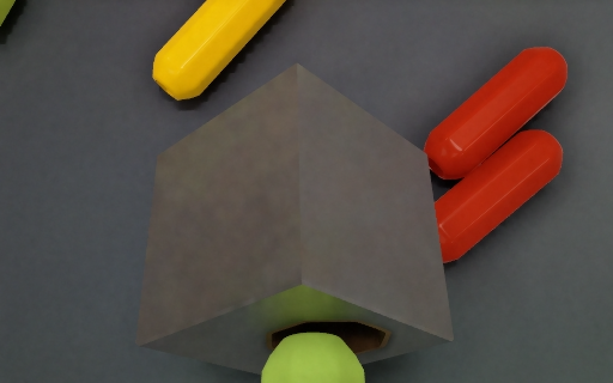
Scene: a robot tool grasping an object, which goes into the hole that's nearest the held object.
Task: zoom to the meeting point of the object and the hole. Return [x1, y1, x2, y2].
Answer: [180, 113, 450, 383]
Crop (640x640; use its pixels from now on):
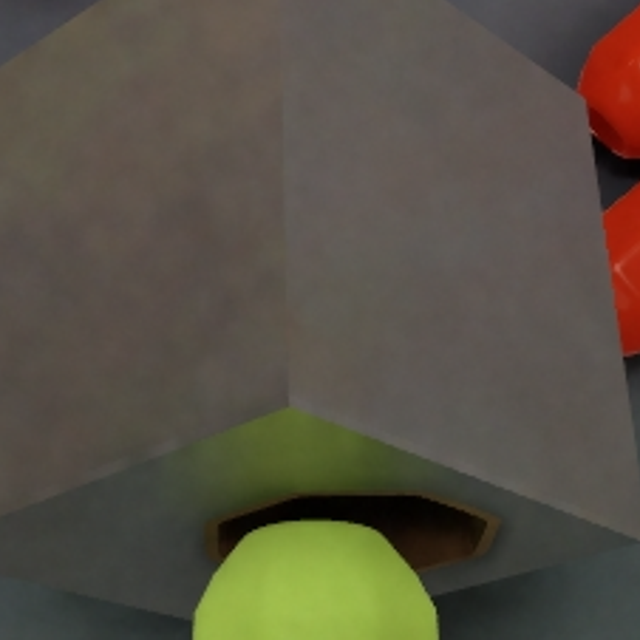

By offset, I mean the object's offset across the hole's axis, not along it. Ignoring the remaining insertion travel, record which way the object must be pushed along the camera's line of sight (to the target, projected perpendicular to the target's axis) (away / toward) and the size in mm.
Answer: Away, 4.4 mm

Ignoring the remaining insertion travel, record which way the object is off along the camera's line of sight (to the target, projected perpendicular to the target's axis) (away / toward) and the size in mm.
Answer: Toward, 4.4 mm
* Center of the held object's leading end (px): (313, 540)
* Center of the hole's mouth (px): (350, 539)
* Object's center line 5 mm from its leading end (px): (314, 605)
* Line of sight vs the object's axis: 73°
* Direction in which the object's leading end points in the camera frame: [-0.01, -0.86, 0.51]
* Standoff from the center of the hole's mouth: 1.3 mm
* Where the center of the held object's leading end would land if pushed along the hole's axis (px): (312, 523)
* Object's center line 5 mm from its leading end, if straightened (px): (315, 605)
